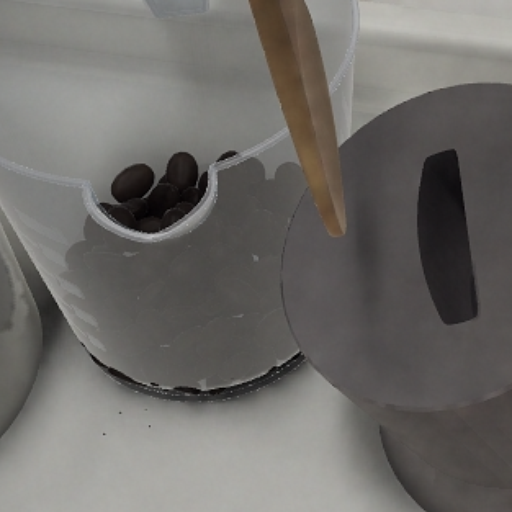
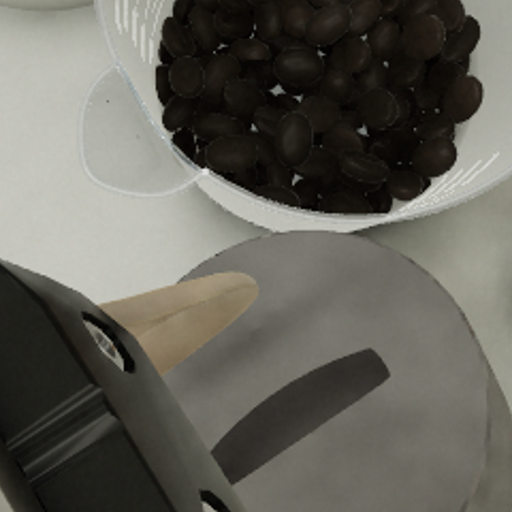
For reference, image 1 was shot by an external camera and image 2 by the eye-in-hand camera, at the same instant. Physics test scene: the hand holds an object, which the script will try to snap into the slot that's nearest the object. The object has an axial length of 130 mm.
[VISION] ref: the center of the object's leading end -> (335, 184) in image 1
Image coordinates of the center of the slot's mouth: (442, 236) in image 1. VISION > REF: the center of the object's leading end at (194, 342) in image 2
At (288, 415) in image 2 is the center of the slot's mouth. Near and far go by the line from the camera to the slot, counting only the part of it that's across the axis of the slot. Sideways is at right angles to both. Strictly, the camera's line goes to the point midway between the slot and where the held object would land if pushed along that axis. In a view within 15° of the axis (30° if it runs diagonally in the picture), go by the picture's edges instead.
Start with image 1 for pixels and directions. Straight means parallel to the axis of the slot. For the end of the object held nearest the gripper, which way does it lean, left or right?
right
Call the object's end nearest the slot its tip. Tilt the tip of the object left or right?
Right
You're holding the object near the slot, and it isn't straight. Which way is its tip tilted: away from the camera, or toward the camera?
away
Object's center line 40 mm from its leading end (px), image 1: (282, 34)
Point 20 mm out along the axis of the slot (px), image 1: (399, 178)
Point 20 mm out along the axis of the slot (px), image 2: (252, 386)
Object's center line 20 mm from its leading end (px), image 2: (153, 343)
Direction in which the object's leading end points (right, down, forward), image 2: [0.30, -0.05, 0.95]
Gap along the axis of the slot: 27.5 mm
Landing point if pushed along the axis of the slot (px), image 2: (248, 386)
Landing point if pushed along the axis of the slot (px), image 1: (401, 262)
